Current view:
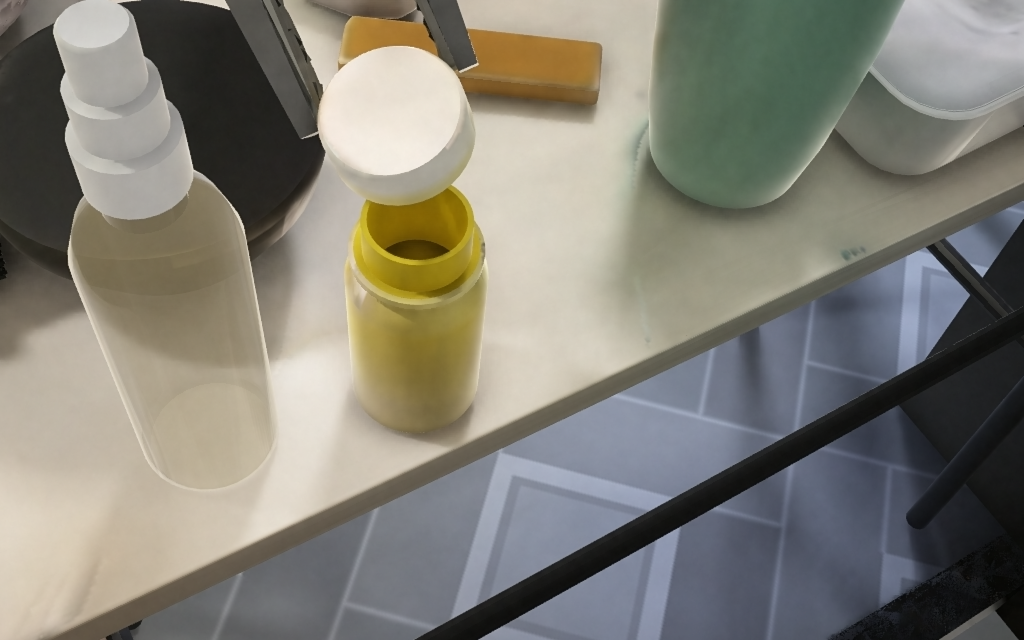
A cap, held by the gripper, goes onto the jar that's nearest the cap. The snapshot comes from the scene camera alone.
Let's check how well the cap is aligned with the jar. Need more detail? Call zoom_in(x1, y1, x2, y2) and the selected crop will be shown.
zoom_in(220, 0, 540, 320)
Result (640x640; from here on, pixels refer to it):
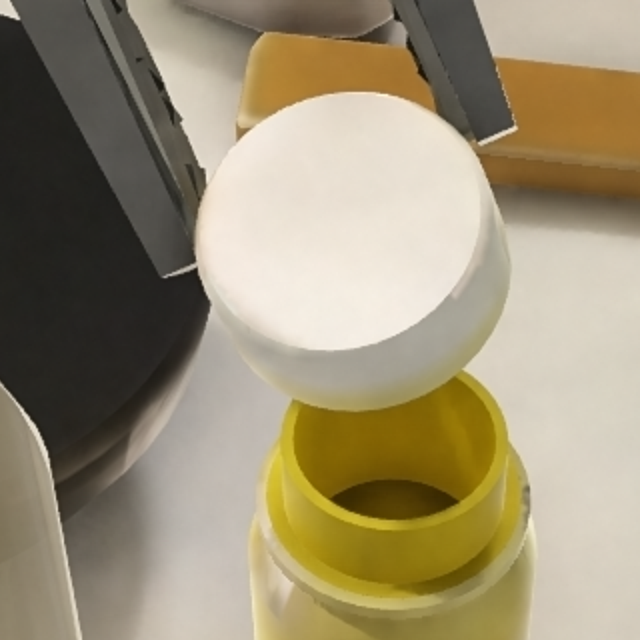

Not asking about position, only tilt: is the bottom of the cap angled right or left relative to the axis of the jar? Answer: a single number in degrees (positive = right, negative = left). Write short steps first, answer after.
Bottom at (367, 280)
10 mm back along its center line: (347, 237)
If it were straight, that would be at (367, 214)
The difference has a component of 19.4 px left
At about 9.75 px/mm, that's 19.4 / 9.75 = 2.0 mm
Its upper end leans asin(2.0 / 10) = 12° that way, so its bottom points right
=> +12

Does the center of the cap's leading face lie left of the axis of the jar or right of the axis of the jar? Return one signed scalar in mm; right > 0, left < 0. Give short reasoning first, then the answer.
Bottom at (367, 280), jar at (395, 438)
Gap along the axis ≈ 22.3 mm
Pushed straight on, it lands at (367, 411)
Its miss has a component of 27.3 px left
Scale that way ≈ 8.78 px/mm
Offset = 27.3 / 8.78 = 3.1 mm
=> -3.1

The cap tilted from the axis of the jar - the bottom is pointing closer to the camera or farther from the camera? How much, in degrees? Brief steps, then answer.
Bottom at (367, 280)
10 mm back along its center line: (347, 237)
If it were straight, that would be at (367, 214)
The difference has a component of 19.0 px closer to the camera
At about 7.18 px/mm, that's 19.0 / 7.18 = 2.6 mm
Its upper end leans asin(2.6 / 10) = 15° that way, so its bottom points farther from the camera
=> farther, 15 deg

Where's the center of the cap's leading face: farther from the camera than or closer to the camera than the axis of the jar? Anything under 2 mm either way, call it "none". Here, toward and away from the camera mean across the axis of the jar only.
farther

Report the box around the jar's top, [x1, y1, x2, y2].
[281, 351, 507, 529]

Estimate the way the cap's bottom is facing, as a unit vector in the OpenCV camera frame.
[0.12, 0.30, 0.95]
